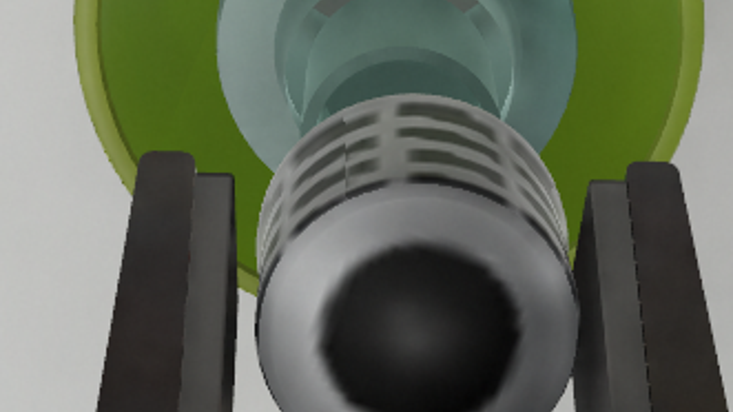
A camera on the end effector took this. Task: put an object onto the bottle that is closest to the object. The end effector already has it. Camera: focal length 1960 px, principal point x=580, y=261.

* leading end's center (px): x=413, y=243
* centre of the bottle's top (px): x=402, y=144
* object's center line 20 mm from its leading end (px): x=419, y=323
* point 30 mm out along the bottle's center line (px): x=409, y=265
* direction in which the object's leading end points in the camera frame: [-0.10, -0.32, 0.94]
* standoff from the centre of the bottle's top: 21 mm
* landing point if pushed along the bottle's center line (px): x=407, y=162
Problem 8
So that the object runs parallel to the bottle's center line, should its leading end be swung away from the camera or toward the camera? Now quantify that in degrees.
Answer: toward, 4.3°
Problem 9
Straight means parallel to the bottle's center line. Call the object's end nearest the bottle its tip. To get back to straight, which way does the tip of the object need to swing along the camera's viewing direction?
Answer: Toward the camera
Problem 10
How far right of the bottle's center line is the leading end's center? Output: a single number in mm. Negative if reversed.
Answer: 0
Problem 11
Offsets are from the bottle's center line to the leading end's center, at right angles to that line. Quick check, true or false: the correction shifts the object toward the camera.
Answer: True
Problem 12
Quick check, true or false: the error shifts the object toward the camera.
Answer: False
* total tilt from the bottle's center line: 4.3°
